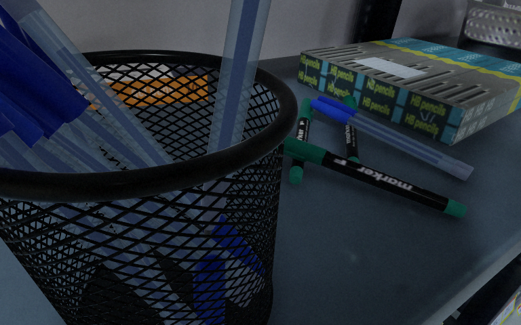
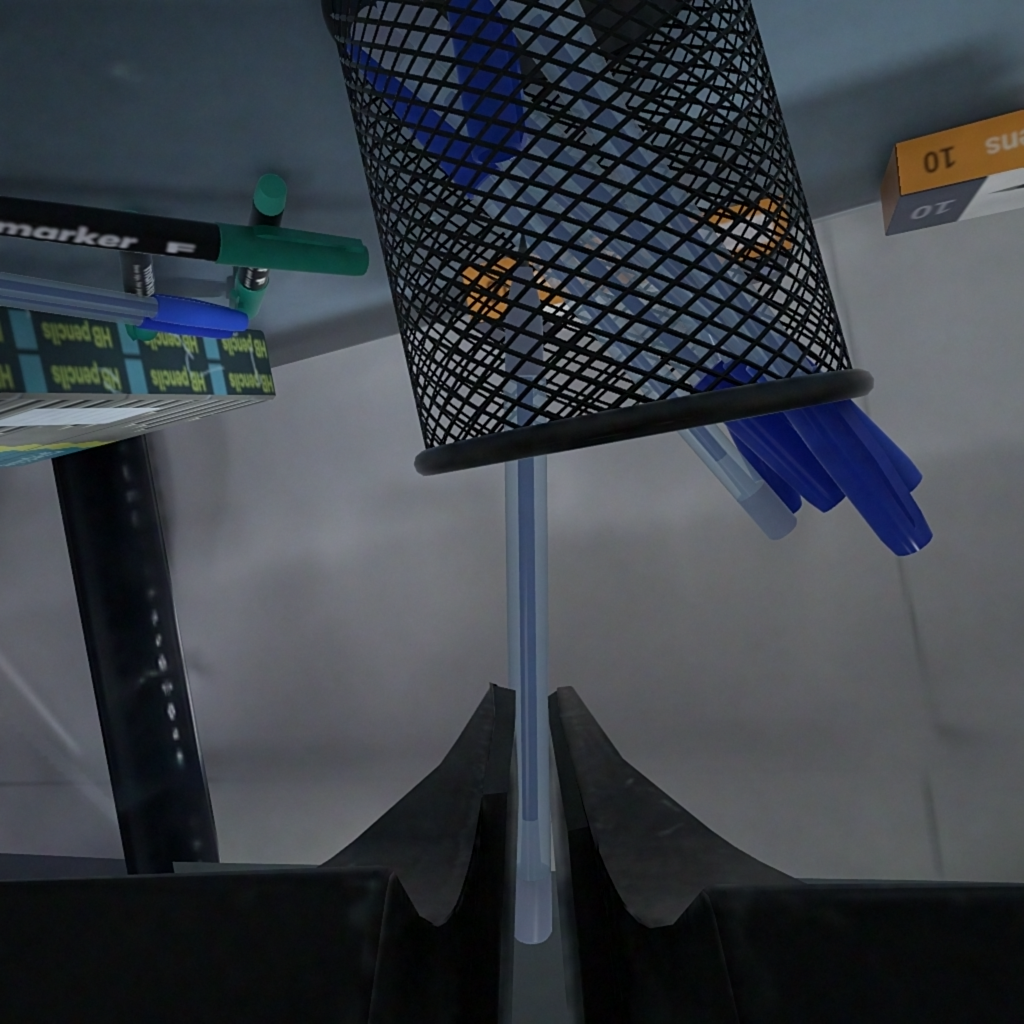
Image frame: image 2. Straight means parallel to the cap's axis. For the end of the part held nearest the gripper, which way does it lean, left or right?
left
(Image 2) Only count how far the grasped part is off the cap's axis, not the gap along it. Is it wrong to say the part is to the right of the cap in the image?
No
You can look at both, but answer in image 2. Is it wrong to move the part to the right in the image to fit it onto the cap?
Yes
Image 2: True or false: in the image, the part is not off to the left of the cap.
True
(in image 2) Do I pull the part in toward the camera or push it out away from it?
Push it out away from the camera, 4.9 mm.
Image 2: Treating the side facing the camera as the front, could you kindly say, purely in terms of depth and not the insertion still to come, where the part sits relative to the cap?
In front of it
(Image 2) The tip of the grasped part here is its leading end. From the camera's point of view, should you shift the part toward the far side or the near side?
The far side
